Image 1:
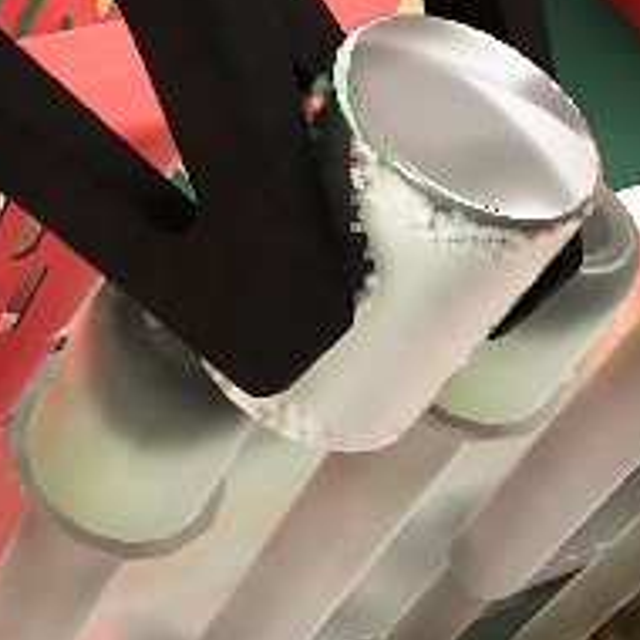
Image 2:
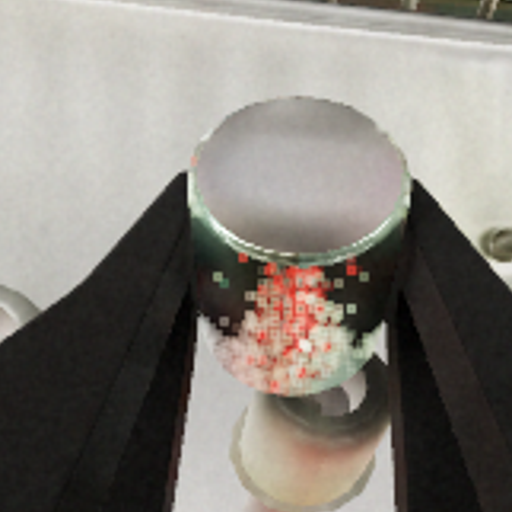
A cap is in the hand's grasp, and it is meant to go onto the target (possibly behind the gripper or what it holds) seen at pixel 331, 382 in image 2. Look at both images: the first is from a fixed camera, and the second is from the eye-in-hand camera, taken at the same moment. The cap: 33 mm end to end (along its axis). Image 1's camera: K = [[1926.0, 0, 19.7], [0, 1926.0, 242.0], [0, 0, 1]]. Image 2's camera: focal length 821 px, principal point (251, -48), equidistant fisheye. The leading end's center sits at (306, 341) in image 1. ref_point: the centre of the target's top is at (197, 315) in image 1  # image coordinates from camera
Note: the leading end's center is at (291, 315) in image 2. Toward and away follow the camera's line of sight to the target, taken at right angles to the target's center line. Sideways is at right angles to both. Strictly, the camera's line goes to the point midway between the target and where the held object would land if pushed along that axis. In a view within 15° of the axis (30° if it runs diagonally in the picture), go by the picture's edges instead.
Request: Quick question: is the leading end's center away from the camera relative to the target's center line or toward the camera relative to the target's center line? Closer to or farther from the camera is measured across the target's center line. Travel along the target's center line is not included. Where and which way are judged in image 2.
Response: away

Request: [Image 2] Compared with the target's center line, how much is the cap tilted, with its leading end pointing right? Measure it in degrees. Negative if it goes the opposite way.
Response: 6.0

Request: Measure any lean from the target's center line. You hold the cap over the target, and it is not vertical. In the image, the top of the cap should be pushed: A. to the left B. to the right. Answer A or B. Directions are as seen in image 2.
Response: B
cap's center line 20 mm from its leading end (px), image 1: (405, 205)
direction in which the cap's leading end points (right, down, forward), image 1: [-0.34, 0.64, 0.69]
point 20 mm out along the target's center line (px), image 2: (360, 312)
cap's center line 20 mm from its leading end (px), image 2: (296, 233)
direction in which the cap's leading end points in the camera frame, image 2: [0.01, 0.83, 0.56]
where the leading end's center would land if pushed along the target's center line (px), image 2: (288, 328)
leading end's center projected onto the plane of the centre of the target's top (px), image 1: (292, 365)
